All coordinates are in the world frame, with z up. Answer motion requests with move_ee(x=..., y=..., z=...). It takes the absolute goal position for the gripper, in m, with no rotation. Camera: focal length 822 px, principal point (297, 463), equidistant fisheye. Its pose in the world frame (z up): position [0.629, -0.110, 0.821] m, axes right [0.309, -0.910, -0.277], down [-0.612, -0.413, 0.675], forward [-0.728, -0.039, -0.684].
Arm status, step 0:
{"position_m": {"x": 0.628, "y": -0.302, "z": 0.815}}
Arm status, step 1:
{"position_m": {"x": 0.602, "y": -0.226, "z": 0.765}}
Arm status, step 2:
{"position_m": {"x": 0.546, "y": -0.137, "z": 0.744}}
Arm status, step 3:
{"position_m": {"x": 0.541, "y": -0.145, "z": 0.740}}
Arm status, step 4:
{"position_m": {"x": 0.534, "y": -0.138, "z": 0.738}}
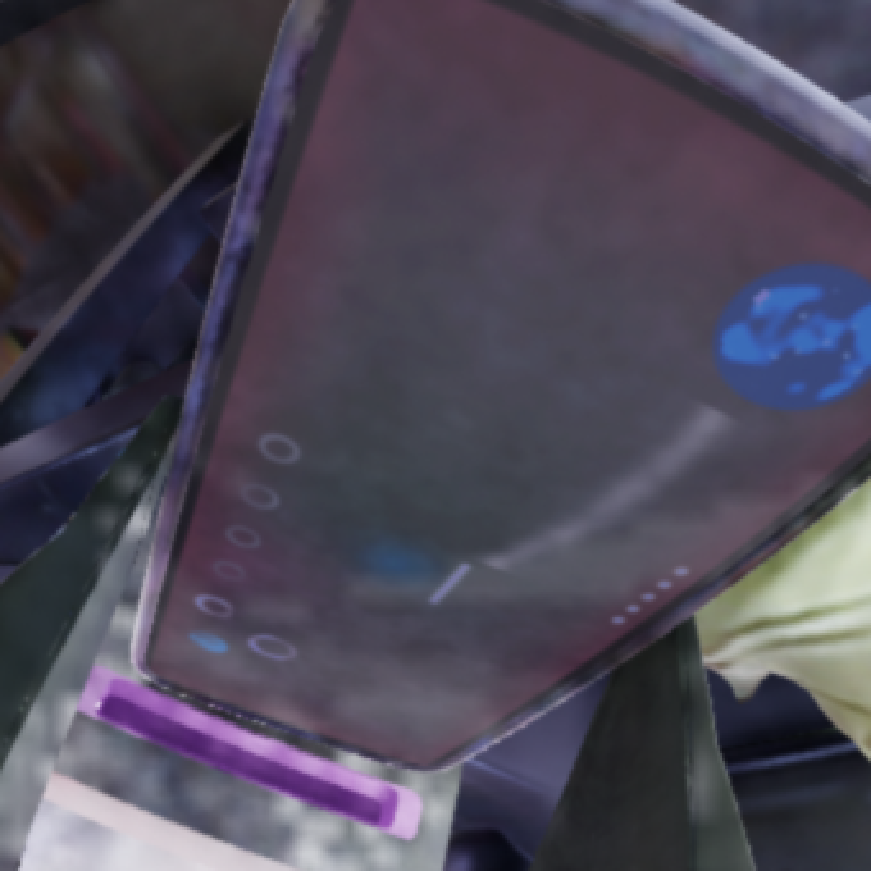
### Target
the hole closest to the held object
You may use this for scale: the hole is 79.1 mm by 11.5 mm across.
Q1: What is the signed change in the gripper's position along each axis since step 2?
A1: {"x": -0.012, "y": -0.001, "z": -0.006}
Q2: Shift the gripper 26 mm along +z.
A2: move_ee(x=0.534, y=-0.138, z=0.764)
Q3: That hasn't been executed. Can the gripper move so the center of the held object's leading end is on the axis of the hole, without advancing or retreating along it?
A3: move_ee(x=0.534, y=-0.135, z=0.746)
